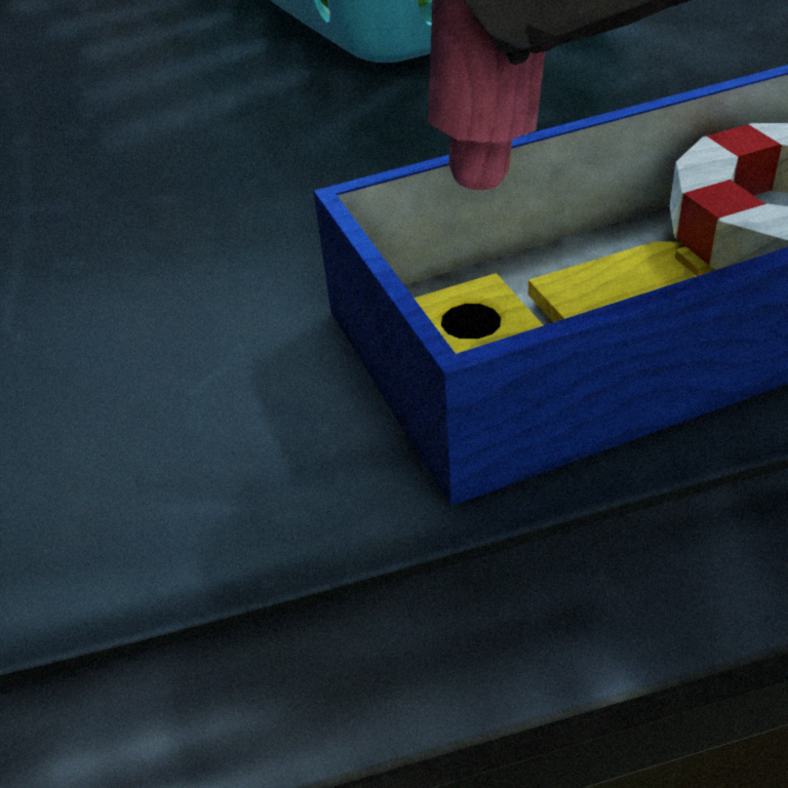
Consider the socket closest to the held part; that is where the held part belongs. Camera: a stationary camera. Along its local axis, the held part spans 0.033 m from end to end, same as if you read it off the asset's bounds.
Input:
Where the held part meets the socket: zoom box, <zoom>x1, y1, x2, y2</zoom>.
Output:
<zoom>240, 0, 720, 480</zoom>
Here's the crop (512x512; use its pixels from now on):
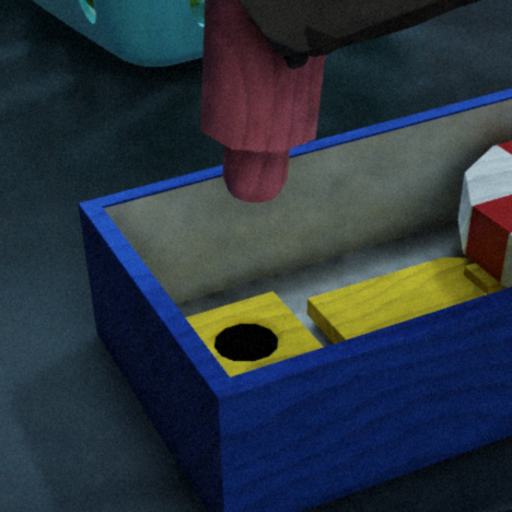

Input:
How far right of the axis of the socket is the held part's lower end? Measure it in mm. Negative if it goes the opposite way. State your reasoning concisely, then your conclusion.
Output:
Bottom at [253, 191], socket at [246, 338]
Gap along the axis ≈ 29.2 mm
Pushed straight in, it lands at [255, 338]
Its miss has a component of 9.6 px right
Scale that way ≈ 5.66 px/mm
Offset = 9.6 / 5.66 = 1.7 mm
So: 1.7

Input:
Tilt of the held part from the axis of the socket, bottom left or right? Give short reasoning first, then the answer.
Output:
Bottom at [253, 191]
20 mm back along its center line: [263, 67]
If it were straight, that would be at [252, 67]
The difference has a component of 11.2 px right
At about 6.97 px/mm, that's 11.2 / 6.97 = 1.6 mm
Its top leans asin(1.6 / 20) = 5° that way, so its bottom points left
So: Left

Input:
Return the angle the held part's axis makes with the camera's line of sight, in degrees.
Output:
61 deg

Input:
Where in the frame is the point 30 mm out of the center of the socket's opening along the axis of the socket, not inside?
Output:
[242, 186]
